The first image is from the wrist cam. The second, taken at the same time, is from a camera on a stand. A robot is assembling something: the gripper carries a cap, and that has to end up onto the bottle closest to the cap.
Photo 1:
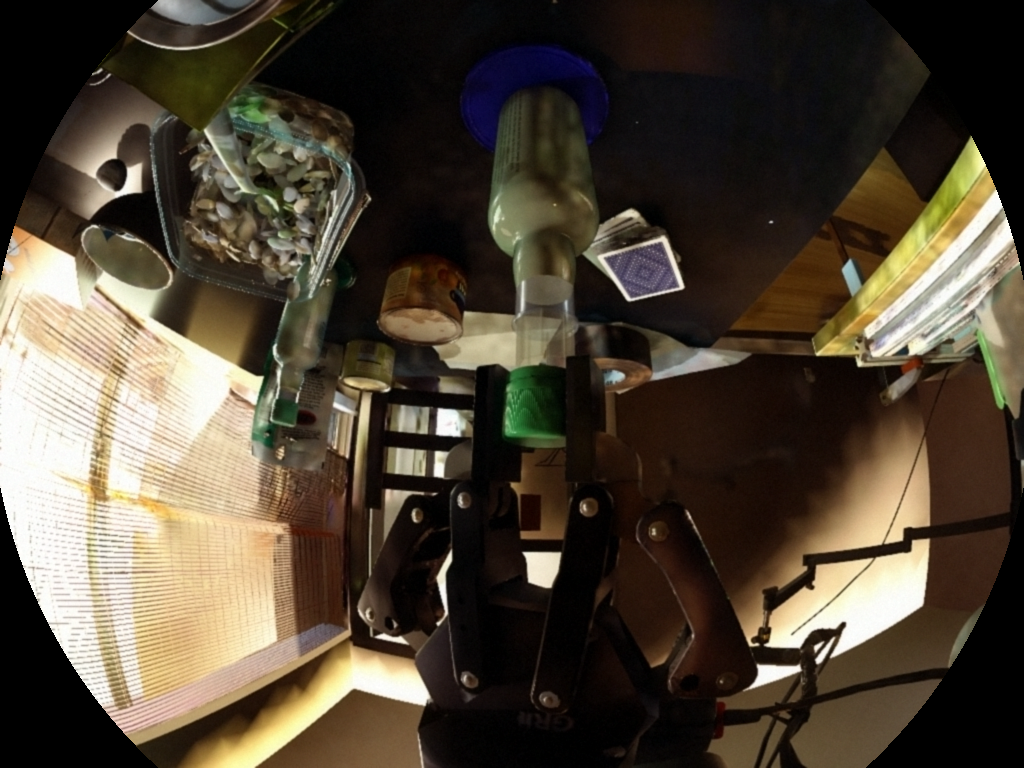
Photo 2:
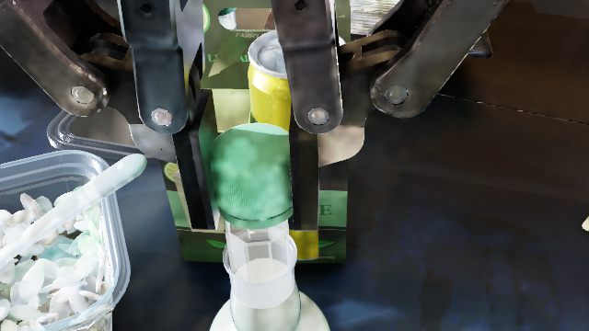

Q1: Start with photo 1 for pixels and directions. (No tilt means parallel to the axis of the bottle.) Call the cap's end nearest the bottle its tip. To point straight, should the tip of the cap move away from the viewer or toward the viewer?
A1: toward
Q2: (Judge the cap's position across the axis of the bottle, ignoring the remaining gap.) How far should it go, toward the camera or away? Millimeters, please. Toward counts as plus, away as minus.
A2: -3.0 mm
